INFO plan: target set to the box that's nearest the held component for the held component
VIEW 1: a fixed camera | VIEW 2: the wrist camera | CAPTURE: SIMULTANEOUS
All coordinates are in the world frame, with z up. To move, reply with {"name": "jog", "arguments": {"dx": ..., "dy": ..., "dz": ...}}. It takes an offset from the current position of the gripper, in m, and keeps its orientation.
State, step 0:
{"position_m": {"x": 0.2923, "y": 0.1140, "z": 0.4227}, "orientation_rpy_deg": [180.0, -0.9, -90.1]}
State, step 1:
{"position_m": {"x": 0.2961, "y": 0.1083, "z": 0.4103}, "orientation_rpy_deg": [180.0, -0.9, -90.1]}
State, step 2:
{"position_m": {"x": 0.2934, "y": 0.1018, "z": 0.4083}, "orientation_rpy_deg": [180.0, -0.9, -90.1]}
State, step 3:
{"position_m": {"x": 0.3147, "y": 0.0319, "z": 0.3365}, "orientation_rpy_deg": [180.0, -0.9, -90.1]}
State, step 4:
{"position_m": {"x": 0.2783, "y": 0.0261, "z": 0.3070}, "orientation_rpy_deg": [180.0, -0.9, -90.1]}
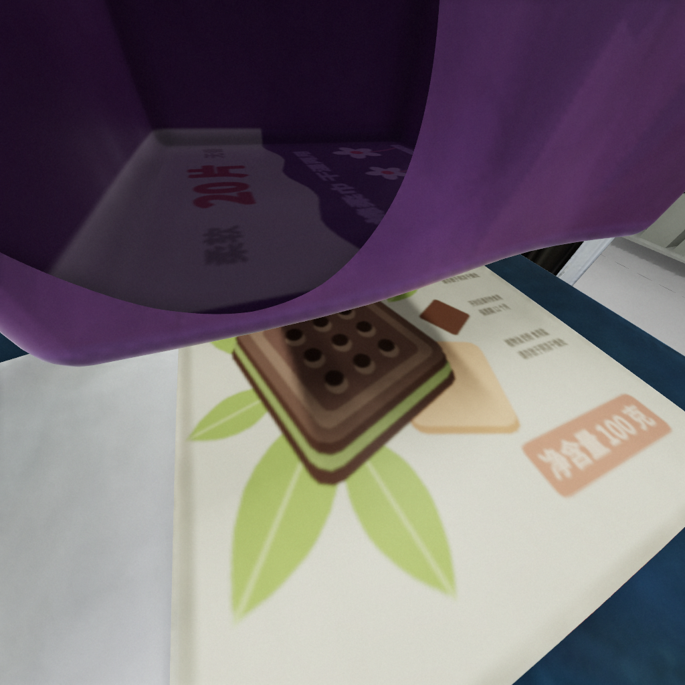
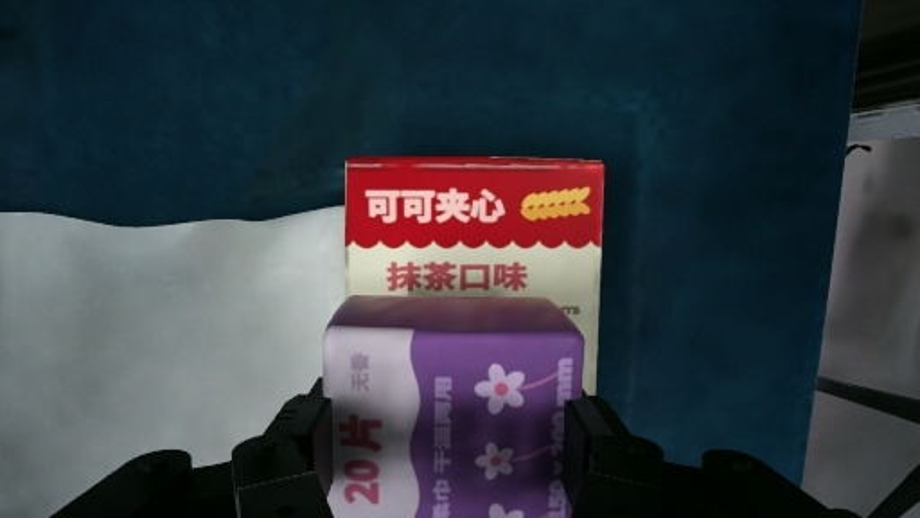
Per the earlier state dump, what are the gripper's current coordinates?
{"x": 0.2783, "y": 0.0261, "z": 0.3070}

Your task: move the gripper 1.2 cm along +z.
{"name": "jog", "arguments": {"dx": 0.0000, "dy": 0.0000, "dz": 0.0120}}

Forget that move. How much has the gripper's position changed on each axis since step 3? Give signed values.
{"x": -0.0364, "y": -0.0058, "z": -0.0295}
